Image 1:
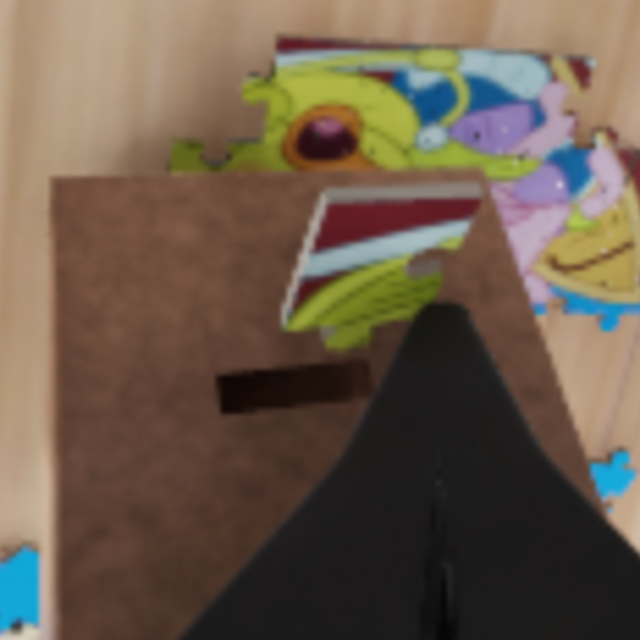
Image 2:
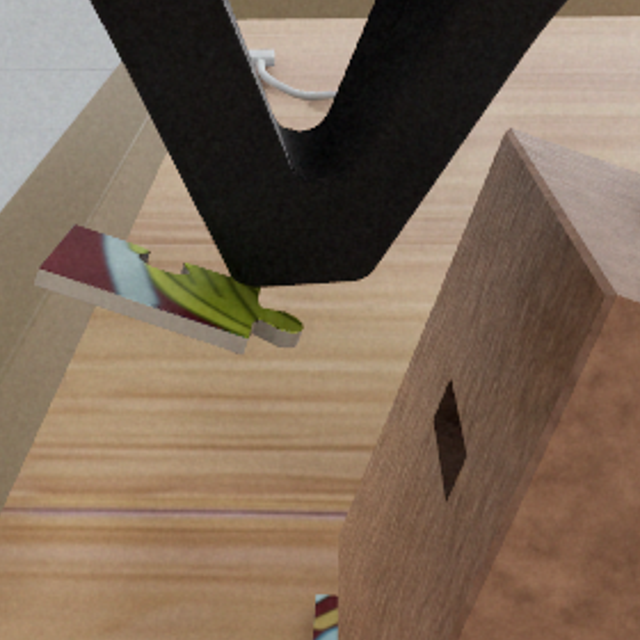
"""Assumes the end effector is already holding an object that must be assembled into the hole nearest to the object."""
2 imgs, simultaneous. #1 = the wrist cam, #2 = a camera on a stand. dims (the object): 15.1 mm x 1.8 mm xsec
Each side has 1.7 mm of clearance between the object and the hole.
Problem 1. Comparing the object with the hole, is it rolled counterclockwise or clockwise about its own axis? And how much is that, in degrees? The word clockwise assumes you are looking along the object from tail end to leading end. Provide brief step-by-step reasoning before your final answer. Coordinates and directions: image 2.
Across its leading end, its midline runs from (297, 343) to (303, 327)
Matched to the hole, that would run from (297, 343) to (303, 327)
So it's rolled about 0°
Answer: 0 deg

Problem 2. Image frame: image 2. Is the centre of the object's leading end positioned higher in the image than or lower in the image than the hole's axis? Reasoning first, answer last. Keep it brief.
Leading end at (300, 335), hole at (448, 436)
Gap along the axis ≈ 17.1 mm
Pushed straight in, it lands at (465, 392)
Its miss has a component of 46.9 px toward the top of the picture
Scale that way ≈ 10.22 px/mm
Offset = 46.9 / 10.22 = 4.6 mm
Answer: Higher

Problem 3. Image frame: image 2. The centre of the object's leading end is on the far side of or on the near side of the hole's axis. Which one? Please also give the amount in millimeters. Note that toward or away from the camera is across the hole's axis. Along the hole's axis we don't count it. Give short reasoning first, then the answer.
Image 2: leading end at (300, 335), hole at (448, 436)
Image 1: leading end at (343, 342), hole at (297, 385)
Let g be the gap along the axis, d the offset away from image 2's camera, and s the offset downward in image 2
s ≈ -4.6 mm
In image 2 it looks 16.4 mm out along the axis: 0.98 g + 0.22 d = 16.4
In image 1 it looks 2.9 mm across the axis (right is positive): 0.65 d - 0.76 s = 2.9
Solving: g = 16.9 mm, d = -0.9 mm
Answer: Near side, 0.9 mm
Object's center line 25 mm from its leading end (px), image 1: (406, 193)
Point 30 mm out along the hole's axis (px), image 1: (355, 234)
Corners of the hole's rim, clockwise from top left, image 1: (215, 374), (367, 358), (376, 397), (220, 415)
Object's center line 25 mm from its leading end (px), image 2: (56, 252)
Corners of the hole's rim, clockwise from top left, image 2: (451, 377), (467, 455), (446, 503), (433, 419)
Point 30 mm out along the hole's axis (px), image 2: (159, 336)
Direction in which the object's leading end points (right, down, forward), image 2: [0.95, 0.32, 0.03]
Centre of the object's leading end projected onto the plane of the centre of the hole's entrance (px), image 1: (310, 421)
